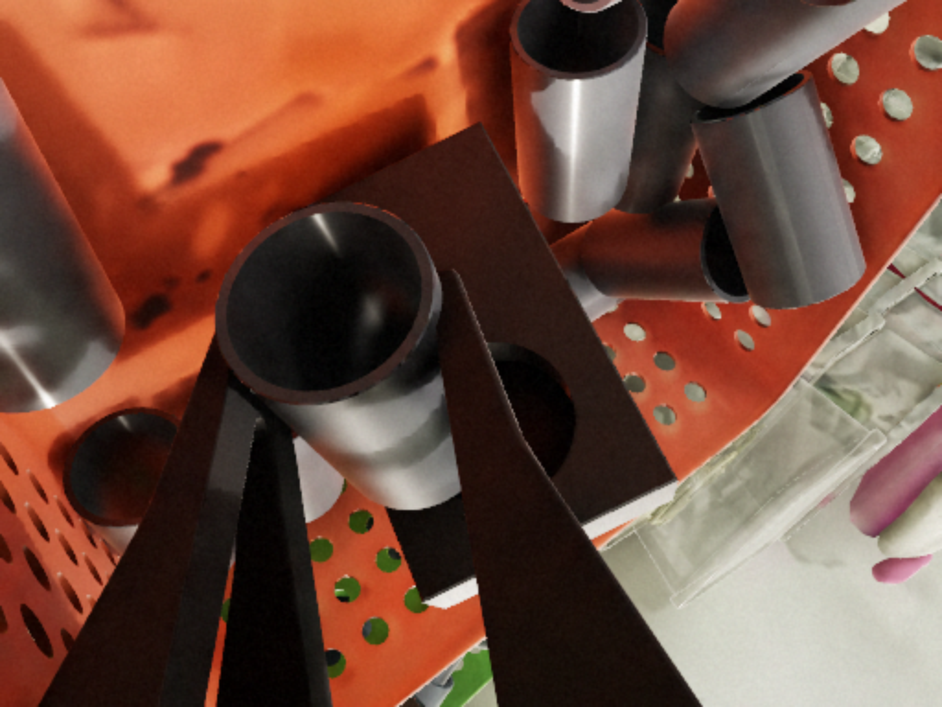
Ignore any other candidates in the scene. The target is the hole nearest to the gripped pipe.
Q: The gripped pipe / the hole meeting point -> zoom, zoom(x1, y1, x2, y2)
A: zoom(210, 217, 700, 707)
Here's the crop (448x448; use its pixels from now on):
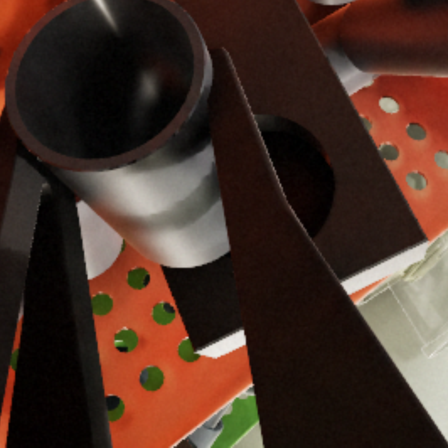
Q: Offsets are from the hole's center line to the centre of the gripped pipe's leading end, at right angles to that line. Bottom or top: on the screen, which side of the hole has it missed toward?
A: bottom
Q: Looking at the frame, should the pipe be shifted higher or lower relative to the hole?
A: Higher
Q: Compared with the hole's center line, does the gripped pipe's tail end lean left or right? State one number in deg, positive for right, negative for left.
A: 1.1
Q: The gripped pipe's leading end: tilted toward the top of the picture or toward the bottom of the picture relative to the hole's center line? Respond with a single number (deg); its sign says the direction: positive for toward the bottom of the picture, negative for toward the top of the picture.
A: 4.7
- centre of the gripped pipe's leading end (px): (186, 196)
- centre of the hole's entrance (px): (257, 186)
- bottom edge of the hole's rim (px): (258, 262)
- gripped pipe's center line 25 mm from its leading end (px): (156, 151)
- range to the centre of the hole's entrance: 16.4 cm
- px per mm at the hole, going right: 4.6
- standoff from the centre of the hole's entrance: 5.9 mm
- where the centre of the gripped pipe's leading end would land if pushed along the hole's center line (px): (193, 202)
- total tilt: 4.9 degrees
